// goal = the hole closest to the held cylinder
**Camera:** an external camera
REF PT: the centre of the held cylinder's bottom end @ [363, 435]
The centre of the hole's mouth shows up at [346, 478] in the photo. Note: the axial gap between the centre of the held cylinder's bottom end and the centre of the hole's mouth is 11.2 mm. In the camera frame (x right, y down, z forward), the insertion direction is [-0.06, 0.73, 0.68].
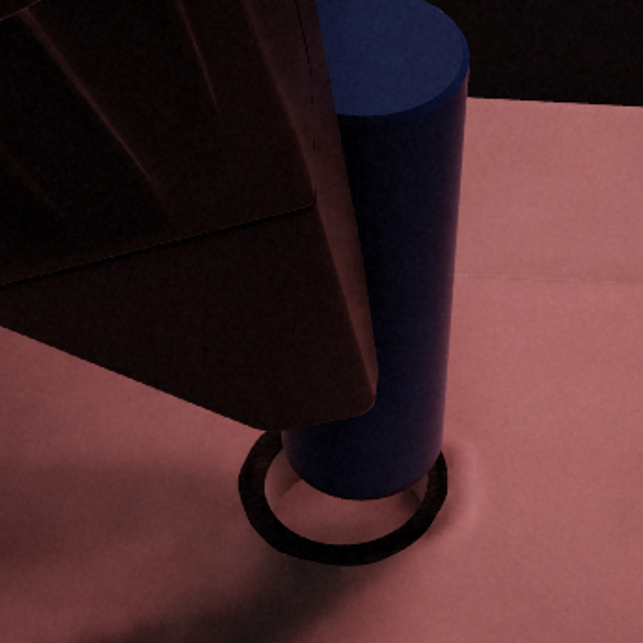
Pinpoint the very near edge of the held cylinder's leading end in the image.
[366, 503]

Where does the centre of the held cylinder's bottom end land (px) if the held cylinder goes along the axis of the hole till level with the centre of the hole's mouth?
[365, 506]

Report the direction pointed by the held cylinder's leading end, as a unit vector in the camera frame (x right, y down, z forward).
[-0.09, 0.66, 0.75]

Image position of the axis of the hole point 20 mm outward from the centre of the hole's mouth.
[340, 346]

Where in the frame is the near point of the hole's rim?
[348, 545]

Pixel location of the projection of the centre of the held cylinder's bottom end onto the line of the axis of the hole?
[343, 407]

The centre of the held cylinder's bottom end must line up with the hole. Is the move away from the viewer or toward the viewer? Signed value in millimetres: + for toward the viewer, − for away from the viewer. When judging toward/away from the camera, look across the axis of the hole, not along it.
-3.8

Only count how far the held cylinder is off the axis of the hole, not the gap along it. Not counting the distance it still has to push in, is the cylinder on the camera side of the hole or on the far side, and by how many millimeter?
On the camera side, 3.8 mm.

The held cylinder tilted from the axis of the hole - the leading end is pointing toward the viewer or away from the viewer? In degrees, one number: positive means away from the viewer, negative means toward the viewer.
6

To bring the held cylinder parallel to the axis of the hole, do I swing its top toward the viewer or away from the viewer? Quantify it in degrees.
away, 6°

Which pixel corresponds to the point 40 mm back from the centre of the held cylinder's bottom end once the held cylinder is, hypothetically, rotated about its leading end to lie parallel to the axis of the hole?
[351, 107]

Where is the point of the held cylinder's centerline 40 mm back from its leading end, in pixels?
[362, 140]

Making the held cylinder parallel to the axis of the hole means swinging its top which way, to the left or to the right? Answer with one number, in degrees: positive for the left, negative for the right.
1
